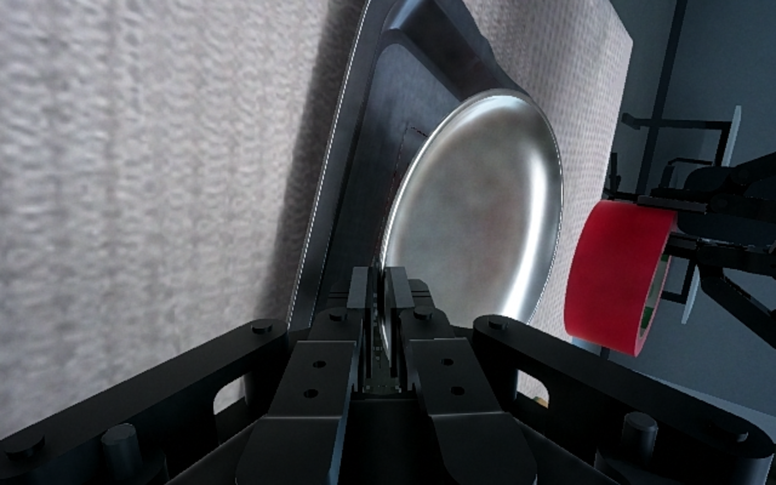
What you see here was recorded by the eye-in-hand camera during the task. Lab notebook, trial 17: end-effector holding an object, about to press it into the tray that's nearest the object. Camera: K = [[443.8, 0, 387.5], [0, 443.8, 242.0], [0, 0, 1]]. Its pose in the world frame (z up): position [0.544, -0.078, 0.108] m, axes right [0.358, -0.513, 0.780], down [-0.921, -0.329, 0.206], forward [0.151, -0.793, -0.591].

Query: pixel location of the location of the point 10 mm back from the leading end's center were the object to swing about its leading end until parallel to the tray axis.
(487, 249)
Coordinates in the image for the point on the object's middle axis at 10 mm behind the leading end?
(486, 250)
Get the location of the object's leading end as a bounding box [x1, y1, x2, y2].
[386, 128, 526, 353]
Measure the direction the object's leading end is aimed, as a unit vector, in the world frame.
[0.06, -0.11, -0.99]
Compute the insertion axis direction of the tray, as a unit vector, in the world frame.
[0.00, 0.00, -1.00]
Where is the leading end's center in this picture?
(468, 245)
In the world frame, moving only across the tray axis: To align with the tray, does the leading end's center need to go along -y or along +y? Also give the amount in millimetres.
17.3 mm -y
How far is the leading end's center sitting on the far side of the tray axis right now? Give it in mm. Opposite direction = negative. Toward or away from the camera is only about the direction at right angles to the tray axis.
-13.3
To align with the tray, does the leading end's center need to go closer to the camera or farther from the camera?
farther
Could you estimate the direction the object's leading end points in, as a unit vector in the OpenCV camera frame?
[-0.70, -0.22, 0.68]
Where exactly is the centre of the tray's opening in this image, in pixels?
(431, 288)
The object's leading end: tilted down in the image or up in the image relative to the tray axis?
up
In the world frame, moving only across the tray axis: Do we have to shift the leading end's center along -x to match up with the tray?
yes
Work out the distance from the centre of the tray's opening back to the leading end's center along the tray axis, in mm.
20.5
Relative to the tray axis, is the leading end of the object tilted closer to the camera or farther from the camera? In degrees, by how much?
7 deg farther
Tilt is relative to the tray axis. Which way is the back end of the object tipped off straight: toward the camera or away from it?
The back end is tipped toward the camera.
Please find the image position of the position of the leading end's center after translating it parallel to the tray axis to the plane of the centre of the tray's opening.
(431, 236)
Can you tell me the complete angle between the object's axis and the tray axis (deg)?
7
